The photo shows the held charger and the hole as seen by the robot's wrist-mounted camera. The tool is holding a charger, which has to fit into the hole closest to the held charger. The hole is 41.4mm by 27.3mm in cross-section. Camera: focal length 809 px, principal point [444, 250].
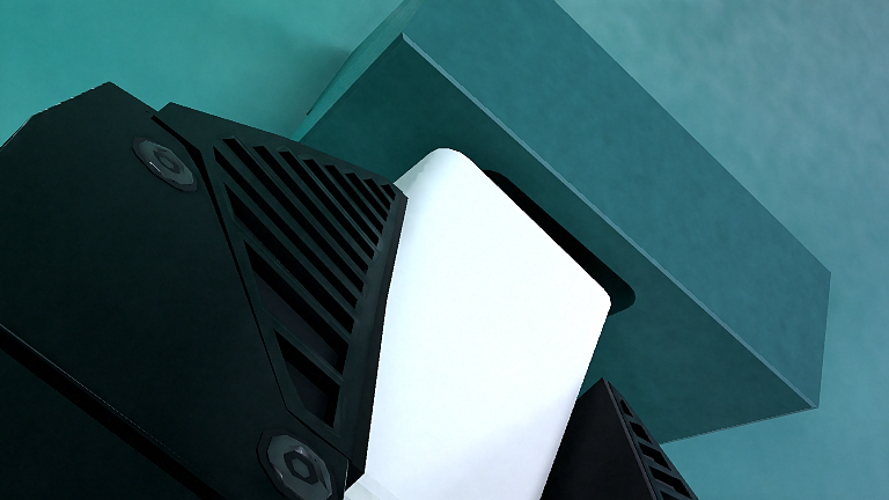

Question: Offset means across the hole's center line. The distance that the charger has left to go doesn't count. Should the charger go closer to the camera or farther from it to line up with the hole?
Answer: Farther
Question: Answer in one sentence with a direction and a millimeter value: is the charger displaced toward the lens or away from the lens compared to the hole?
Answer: It is displaced 18.3 mm toward the lens.
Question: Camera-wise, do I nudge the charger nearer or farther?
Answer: farther
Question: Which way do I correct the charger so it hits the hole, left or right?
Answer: right
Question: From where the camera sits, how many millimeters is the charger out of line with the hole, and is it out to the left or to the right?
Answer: 5.9 mm, to the left
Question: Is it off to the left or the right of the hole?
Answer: left
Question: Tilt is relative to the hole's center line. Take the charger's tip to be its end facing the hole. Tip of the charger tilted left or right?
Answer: Right
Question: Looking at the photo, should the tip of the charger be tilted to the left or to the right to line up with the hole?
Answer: To the left.
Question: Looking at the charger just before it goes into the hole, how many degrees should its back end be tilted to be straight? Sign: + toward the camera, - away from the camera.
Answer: -4°
